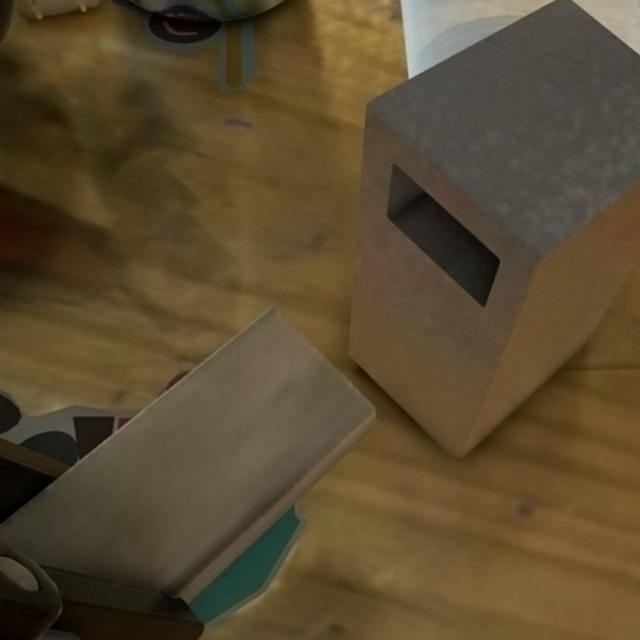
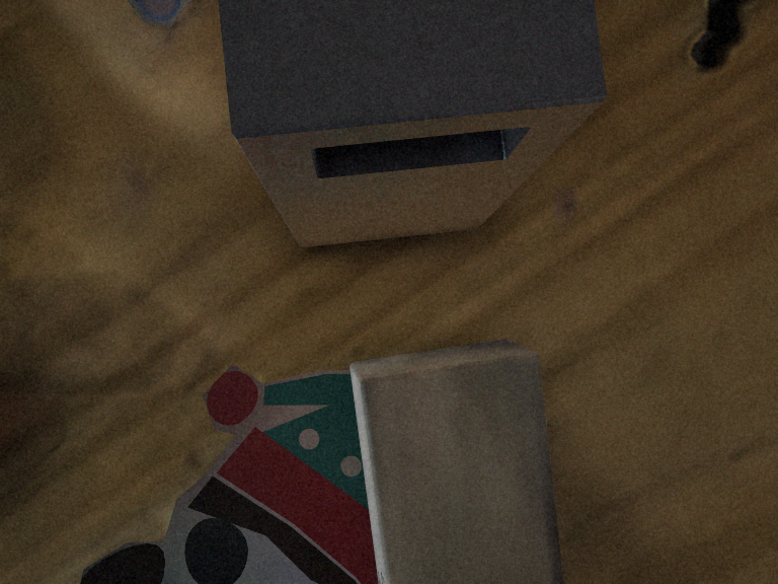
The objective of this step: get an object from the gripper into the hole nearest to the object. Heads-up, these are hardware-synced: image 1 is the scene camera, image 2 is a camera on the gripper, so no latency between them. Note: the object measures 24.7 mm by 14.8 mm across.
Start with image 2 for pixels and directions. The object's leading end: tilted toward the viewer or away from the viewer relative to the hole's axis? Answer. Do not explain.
toward
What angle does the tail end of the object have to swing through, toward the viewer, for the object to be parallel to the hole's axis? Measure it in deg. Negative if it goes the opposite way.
+9
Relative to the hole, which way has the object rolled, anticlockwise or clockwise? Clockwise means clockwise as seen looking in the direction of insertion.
clockwise
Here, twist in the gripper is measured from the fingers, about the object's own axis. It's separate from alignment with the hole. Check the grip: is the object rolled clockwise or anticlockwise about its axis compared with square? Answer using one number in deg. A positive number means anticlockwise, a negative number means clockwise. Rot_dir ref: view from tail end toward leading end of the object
-16
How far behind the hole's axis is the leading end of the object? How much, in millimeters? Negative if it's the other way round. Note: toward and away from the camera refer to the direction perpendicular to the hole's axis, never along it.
+14.9
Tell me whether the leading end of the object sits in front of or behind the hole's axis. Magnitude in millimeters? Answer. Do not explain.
14.9 mm behind
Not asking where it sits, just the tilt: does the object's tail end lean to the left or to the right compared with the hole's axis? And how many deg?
0°
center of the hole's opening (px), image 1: [440, 237]
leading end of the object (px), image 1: [326, 368]
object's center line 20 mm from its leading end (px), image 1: [231, 451]
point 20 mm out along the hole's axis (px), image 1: [350, 300]
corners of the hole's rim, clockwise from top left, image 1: [393, 161], [501, 260], [484, 308], [386, 217]
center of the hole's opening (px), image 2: [416, 154]
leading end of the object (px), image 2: [439, 357]
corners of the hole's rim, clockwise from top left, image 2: [309, 148], [532, 126], [506, 159], [317, 178]
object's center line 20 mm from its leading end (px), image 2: [456, 493]
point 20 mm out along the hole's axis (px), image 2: [435, 314]
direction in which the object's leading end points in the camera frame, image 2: [-0.13, -0.99, -0.10]
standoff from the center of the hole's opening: 25.7 mm
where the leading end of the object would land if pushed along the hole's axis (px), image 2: [418, 179]
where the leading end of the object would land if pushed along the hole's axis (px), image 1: [435, 287]
